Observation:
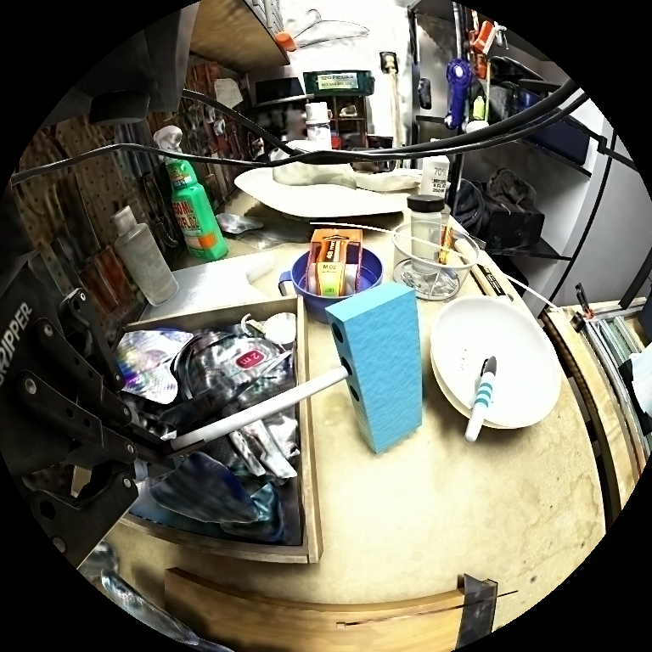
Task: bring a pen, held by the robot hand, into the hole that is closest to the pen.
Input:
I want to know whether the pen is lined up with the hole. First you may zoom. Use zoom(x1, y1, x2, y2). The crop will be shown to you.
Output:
zoom(290, 310, 390, 410)
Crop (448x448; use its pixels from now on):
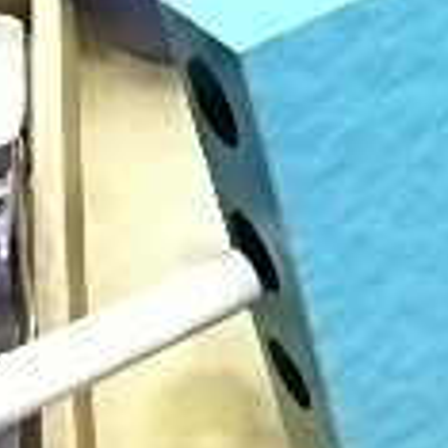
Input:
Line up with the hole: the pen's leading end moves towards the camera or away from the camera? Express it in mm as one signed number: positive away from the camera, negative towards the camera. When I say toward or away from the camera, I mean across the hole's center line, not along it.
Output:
-2.7
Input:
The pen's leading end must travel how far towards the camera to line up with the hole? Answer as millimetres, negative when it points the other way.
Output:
2.7
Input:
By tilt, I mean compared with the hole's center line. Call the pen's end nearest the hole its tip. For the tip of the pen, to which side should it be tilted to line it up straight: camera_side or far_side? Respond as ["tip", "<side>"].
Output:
["tip", "camera_side"]
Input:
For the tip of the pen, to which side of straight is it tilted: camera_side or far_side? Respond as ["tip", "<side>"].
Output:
["tip", "far_side"]
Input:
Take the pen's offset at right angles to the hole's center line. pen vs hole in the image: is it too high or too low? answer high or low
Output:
low
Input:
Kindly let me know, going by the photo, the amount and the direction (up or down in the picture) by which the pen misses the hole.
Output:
Down, 2.2 mm
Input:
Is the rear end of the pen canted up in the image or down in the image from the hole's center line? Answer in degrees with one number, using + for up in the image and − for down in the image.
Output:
0
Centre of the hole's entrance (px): (254, 251)
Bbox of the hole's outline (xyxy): [231, 209, 278, 293]
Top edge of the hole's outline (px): (233, 209)
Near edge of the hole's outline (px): (265, 245)
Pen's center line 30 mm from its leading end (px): (46, 371)
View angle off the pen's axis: 70°
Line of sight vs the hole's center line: 76°
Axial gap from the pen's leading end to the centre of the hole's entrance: 1.9 mm
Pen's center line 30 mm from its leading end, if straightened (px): (44, 372)
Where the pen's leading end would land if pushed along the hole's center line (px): (257, 268)
